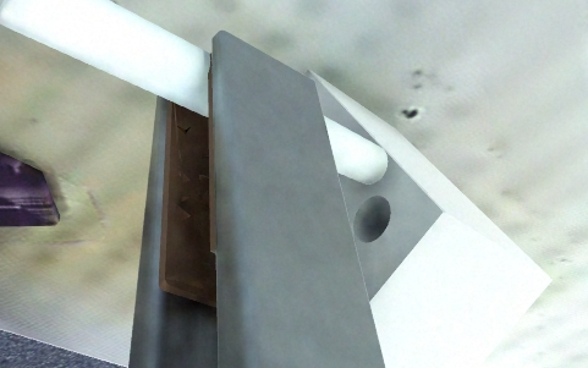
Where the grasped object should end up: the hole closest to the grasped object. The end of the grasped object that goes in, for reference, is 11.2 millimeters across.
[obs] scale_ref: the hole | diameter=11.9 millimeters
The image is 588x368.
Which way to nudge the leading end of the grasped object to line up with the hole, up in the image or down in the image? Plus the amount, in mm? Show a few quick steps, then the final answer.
Leading end at [376, 167], hole at [371, 218]
Gap along the axis ≈ 0.3 mm
Pushed straight in, it lands at [376, 167]
Its miss has a component of 46.6 px up in the image
Scale that way ≈ 4.06 px/mm
Offset = 46.6 / 4.06 = 11.5 mm
=> 11.5 mm down
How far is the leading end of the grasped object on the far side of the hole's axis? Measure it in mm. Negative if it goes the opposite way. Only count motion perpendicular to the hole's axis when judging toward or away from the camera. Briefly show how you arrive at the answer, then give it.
Leading end at [376, 167], hole at [371, 218]
Gap along the axis ≈ 0.3 mm
Pushed straight in, it lands at [376, 167]
Its miss has a component of 20.7 px farther from the camera
Scale that way ≈ 2.72 px/mm
Offset = 20.7 / 2.72 = 7.6 mm
=> 7.6
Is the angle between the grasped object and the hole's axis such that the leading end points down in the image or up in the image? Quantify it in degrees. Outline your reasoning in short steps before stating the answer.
Leading end at [376, 167]
50 mm back along its center line: [214, 90]
If it were straight, that would be at [224, 71]
The difference has a component of 21.3 px down in the image
At about 4.64 px/mm, that's 21.3 / 4.64 = 4.6 mm
Its rear end leans asin(4.6 / 50) = 5° that way, so its leading end points up in the image
=> 5 deg up
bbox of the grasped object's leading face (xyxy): [362, 148, 390, 186]
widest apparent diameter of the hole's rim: 50 px
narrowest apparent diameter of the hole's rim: 33 px
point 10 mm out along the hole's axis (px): [343, 202]
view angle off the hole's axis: 48 deg
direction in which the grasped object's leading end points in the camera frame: [0.76, 0.42, 0.50]
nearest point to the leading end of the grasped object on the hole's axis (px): [370, 218]
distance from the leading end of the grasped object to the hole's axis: 13.8 mm
